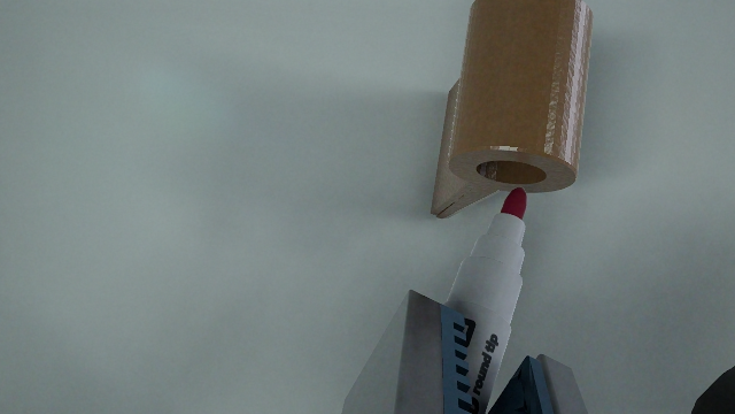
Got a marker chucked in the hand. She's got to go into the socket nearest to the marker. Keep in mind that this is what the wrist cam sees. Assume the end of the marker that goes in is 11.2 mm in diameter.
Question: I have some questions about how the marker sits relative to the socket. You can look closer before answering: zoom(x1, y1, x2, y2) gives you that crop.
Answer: zoom(400, 94, 720, 414)
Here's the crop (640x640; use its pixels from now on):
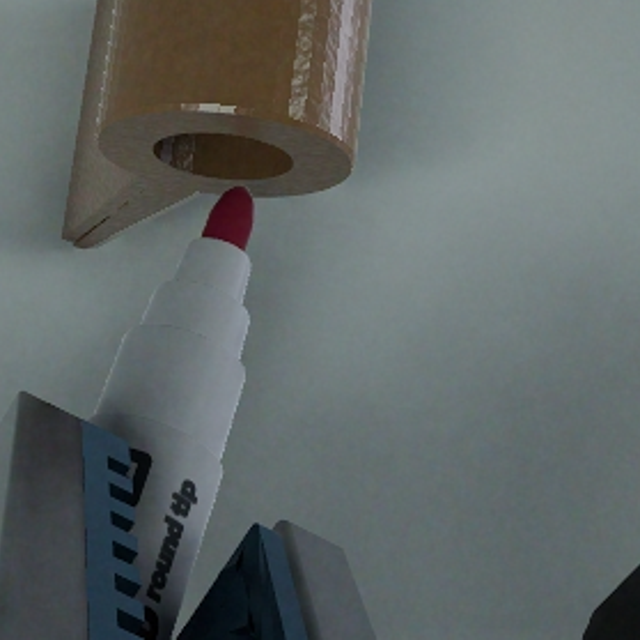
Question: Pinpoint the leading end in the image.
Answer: [241, 188]
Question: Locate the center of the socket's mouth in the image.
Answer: [222, 157]
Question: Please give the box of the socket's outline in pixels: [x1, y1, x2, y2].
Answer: [152, 132, 293, 180]
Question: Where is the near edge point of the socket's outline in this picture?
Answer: [224, 133]
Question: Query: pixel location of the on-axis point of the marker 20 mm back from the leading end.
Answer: [176, 378]
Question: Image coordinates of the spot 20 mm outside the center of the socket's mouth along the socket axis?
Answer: [195, 368]
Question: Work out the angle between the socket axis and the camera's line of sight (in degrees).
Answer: 71
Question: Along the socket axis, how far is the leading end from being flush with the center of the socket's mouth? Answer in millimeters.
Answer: 3 mm
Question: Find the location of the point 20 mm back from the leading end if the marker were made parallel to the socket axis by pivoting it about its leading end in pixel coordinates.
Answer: [216, 402]
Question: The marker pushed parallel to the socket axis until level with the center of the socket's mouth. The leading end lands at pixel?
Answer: [245, 160]
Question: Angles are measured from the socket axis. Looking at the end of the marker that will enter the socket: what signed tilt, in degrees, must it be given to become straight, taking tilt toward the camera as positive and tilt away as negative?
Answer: 14°
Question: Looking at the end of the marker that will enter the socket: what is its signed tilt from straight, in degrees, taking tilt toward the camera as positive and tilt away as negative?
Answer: -14°
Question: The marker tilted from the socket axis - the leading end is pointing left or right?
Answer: right
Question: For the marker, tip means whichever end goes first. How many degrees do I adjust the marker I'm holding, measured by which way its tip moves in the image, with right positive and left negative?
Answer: -10°
